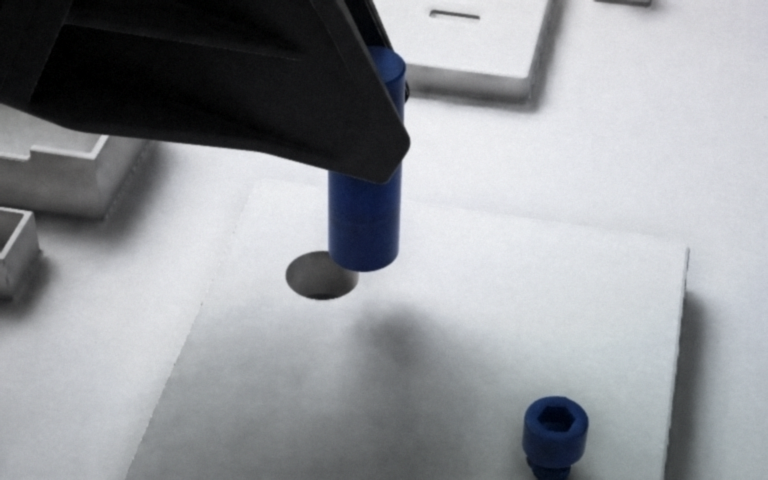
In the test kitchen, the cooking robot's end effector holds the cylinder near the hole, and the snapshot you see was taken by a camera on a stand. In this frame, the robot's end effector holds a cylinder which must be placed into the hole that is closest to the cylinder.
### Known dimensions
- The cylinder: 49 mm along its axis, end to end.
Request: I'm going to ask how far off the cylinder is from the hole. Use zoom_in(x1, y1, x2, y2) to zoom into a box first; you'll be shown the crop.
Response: zoom_in(190, 150, 480, 440)
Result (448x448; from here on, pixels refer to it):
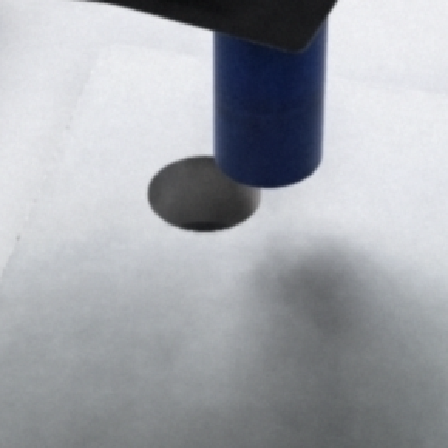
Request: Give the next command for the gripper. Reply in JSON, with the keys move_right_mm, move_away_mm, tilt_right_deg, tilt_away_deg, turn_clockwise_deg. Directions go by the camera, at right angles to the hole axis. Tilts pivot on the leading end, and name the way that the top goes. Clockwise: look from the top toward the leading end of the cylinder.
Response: {"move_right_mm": -9.2, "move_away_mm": 6.9, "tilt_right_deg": 0, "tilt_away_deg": -1, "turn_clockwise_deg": 0}
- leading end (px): (268, 154)
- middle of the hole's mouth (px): (204, 192)
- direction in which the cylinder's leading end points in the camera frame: [-0.02, 0.77, 0.64]
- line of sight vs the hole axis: 48 degrees
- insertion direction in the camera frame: [-0.02, 0.75, 0.66]
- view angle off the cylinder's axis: 50 degrees
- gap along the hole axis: 13.6 mm
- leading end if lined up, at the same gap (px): (204, 123)
